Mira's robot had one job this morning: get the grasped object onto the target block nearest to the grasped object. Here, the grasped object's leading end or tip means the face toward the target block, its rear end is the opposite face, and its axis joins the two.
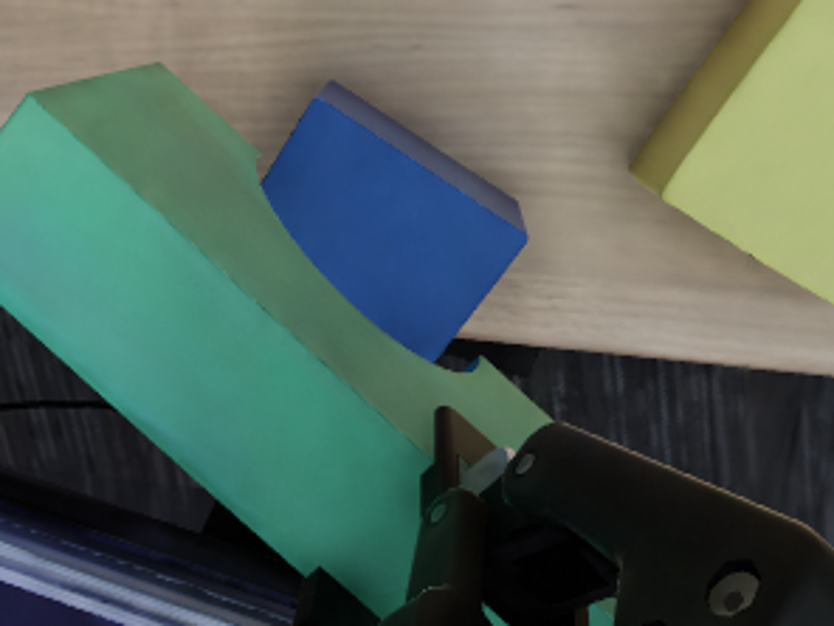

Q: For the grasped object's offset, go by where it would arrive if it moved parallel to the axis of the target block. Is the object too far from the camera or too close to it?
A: Too far from the camera, by 1.4 mm.

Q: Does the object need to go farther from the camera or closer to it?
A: Closer to the camera, by 1.4 mm.

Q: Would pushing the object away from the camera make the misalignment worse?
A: Yes

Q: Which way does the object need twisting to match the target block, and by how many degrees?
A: Counterclockwise, 9°

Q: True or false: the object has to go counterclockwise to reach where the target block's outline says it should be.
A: True.

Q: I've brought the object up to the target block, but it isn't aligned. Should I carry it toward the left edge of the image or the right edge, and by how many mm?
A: The right edge, 4.3 mm

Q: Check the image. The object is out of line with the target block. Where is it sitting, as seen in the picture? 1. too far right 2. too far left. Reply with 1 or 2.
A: 2

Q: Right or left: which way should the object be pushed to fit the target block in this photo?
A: It should be pushed to the right.
